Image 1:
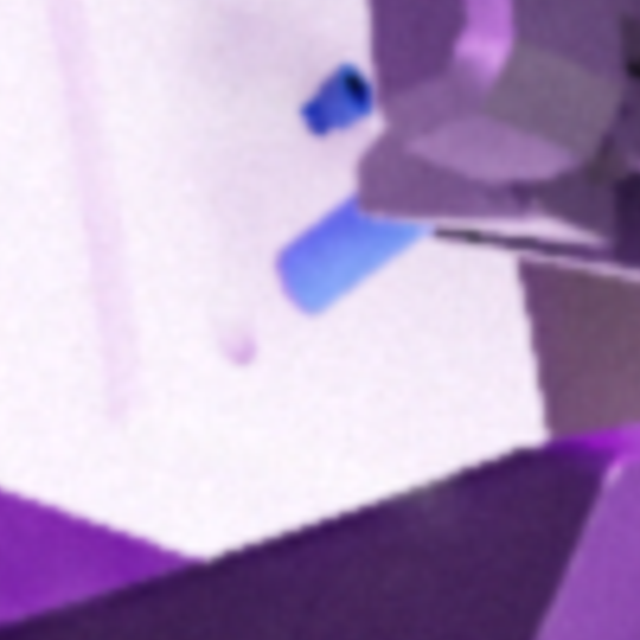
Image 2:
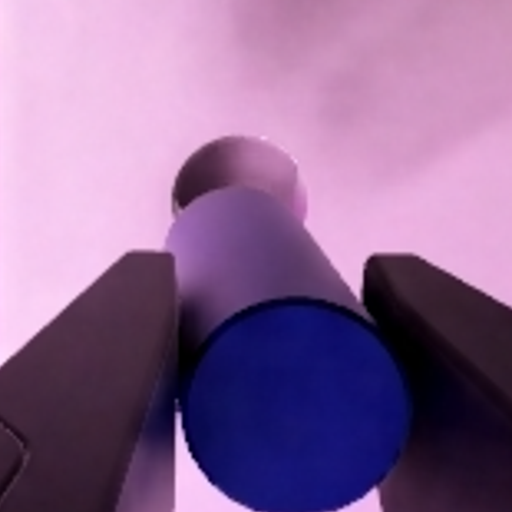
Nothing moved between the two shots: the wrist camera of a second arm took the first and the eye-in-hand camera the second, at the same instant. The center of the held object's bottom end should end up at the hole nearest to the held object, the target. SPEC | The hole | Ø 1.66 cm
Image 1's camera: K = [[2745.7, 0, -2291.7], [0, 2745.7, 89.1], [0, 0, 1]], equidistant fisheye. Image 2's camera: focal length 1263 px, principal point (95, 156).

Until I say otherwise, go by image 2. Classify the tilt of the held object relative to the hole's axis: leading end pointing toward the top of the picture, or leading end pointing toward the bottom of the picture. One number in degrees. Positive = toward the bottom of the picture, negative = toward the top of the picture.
3

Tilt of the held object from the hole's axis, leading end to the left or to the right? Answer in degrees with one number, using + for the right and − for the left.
-1

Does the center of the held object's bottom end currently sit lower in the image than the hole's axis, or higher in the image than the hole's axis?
lower

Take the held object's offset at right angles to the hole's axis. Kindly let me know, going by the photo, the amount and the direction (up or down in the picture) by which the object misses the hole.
Down, 1.1 mm

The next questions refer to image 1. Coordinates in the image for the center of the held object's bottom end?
(299, 282)

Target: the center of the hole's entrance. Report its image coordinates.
(232, 325)

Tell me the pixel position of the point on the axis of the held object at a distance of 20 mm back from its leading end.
(364, 233)

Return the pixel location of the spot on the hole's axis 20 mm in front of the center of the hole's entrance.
(295, 284)

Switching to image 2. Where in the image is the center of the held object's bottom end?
(236, 259)

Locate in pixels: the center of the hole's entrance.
(239, 201)

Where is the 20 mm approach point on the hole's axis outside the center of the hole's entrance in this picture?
(250, 243)

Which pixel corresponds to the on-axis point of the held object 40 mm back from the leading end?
(275, 374)

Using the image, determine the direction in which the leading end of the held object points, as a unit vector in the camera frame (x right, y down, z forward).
[0.04, -0.14, 0.99]

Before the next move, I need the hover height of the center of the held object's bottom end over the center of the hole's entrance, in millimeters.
22.5 mm

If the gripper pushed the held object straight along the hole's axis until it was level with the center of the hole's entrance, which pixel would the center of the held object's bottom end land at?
(226, 210)

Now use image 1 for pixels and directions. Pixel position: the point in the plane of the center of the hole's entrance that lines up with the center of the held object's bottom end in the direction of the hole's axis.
(228, 329)
